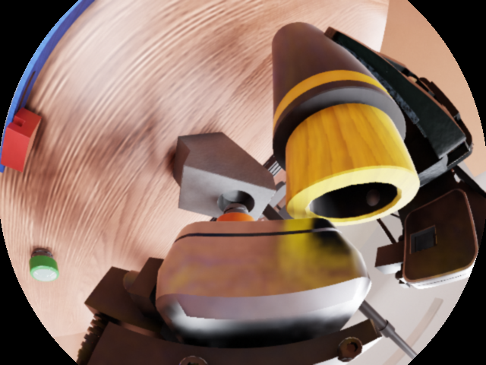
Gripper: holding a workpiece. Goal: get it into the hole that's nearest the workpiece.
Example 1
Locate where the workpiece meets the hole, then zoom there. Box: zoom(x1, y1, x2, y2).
zoom(200, 140, 300, 240)
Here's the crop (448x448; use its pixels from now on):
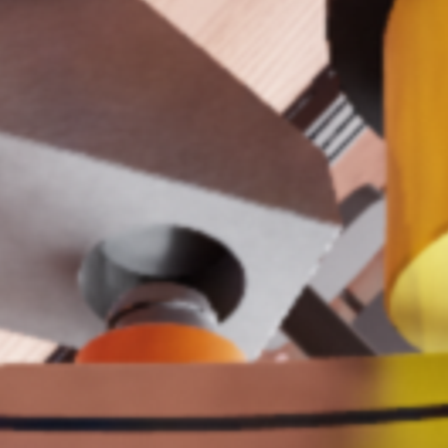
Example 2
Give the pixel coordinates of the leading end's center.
[162, 307]
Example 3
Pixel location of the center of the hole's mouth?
[162, 286]
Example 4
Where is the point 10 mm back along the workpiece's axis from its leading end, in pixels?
[161, 352]
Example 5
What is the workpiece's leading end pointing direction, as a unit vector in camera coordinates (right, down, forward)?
[-0.01, -0.74, 0.67]
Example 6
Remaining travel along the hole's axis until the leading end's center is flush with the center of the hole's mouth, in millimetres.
6 mm
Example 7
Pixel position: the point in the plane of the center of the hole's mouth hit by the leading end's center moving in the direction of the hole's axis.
[163, 286]
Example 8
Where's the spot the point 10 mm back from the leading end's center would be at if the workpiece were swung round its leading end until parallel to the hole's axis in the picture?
[161, 348]
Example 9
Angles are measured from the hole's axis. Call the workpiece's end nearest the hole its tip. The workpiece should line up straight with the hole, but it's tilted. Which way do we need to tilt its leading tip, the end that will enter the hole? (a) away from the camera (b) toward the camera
a
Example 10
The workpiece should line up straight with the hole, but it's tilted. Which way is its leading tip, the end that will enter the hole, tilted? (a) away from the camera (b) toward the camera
b
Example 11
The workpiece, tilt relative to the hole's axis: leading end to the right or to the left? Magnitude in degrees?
0.9 deg left
